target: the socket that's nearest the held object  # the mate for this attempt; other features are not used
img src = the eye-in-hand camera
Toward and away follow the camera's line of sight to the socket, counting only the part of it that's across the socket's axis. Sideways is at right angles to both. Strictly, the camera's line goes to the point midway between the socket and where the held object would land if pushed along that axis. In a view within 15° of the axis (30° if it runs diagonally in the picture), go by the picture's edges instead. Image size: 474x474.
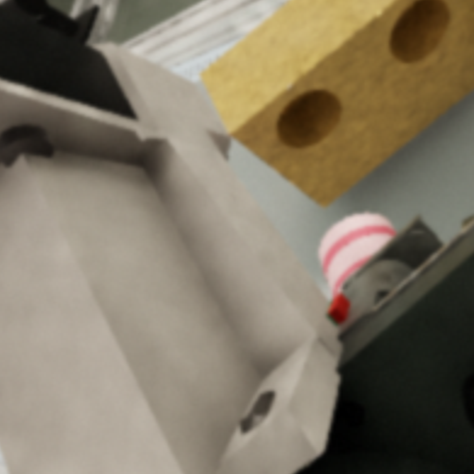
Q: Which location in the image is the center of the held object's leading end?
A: [355, 240]
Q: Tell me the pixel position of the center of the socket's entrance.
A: [310, 120]
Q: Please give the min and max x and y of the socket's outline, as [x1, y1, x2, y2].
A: [276, 89, 341, 148]
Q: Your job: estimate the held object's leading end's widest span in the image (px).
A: 76 px
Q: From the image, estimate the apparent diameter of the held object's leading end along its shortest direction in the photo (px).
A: 50 px
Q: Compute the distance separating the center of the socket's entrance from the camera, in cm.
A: 22.2 cm
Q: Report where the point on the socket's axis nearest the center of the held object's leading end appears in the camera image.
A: [386, 225]
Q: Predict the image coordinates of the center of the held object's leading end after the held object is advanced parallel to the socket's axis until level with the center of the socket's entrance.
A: [284, 129]
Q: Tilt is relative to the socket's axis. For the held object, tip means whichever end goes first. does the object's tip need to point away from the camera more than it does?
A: no
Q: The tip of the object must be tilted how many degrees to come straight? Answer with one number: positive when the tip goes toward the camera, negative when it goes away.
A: +14°
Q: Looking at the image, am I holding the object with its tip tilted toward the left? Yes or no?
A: No
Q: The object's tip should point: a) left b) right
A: a
